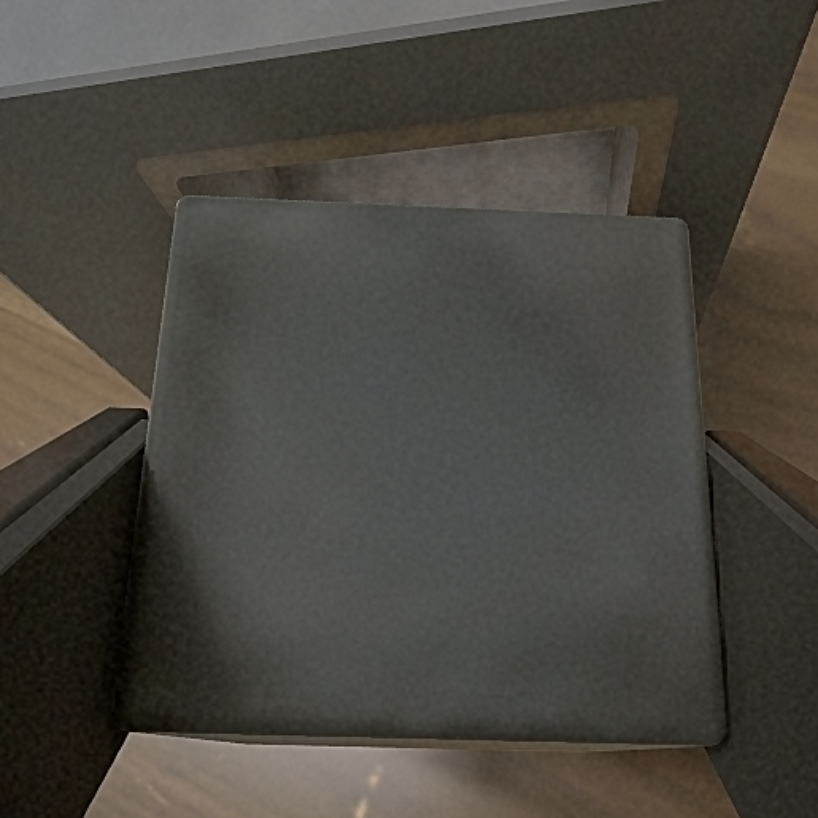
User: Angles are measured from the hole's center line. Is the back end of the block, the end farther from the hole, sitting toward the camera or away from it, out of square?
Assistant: Toward the camera
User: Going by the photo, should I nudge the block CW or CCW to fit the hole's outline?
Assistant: Nudge it 12° CCW.
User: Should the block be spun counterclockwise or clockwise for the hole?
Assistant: Counterclockwise
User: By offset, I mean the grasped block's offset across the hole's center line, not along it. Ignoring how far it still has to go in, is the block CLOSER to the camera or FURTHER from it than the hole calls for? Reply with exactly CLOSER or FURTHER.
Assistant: CLOSER
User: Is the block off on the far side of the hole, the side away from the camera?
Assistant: No
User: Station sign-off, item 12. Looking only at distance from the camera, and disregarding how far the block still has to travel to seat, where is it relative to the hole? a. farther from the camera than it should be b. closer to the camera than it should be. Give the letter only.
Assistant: b
